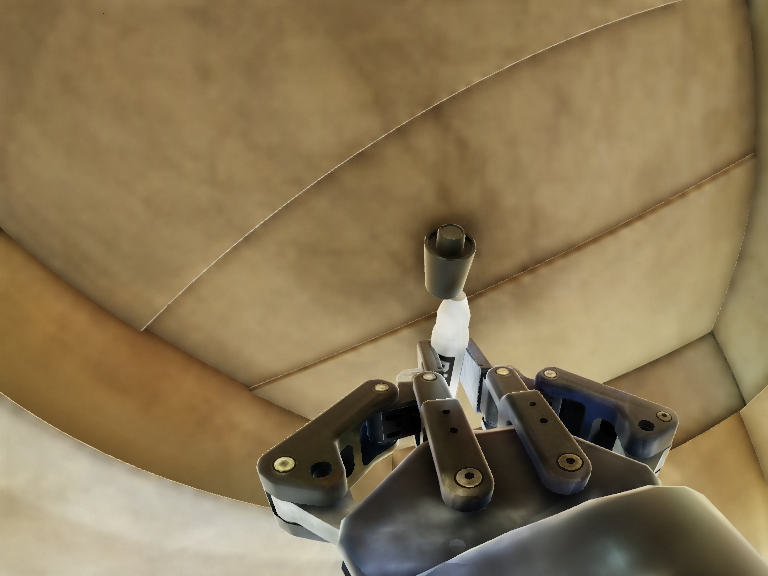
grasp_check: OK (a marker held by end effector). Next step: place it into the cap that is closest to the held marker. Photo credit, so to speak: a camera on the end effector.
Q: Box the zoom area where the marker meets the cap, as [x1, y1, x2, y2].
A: [390, 230, 530, 370]
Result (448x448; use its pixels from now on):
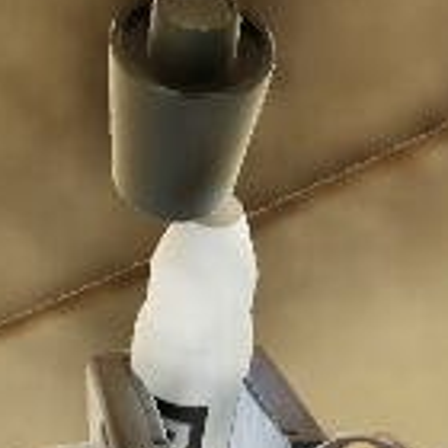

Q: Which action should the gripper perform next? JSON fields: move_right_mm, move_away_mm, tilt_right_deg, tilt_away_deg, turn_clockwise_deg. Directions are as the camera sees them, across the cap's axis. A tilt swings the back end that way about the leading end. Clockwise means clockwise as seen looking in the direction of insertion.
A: {"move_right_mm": -5.7, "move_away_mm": 0.2, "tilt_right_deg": -2, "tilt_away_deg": 10, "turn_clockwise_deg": 0}

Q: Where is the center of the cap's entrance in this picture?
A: [173, 177]

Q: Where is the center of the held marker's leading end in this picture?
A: [212, 208]

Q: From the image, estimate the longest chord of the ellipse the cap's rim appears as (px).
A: 115

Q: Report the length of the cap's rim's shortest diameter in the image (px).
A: 83

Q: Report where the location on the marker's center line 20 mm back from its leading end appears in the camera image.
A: [196, 320]

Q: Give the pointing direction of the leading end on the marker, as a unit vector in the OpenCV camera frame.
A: [-0.02, -0.80, -0.60]

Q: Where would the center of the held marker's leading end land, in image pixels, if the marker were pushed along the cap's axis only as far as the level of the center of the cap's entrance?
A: [217, 186]

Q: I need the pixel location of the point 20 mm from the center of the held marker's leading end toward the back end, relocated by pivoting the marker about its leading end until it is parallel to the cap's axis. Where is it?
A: [193, 301]
